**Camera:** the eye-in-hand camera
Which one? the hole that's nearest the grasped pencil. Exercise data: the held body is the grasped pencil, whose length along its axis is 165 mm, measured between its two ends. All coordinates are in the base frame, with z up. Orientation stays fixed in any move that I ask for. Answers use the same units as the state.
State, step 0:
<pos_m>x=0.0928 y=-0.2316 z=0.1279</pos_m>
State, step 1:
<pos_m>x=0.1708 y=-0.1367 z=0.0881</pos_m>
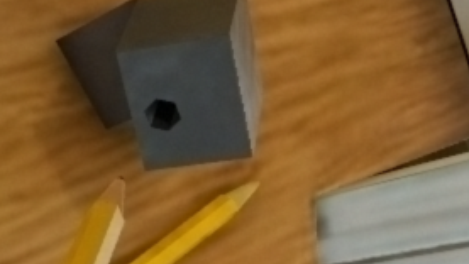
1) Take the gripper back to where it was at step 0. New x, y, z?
x=0.0928 y=-0.2316 z=0.1279
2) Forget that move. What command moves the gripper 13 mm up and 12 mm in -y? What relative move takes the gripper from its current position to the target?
x=0.0000 y=-0.0120 z=0.0130
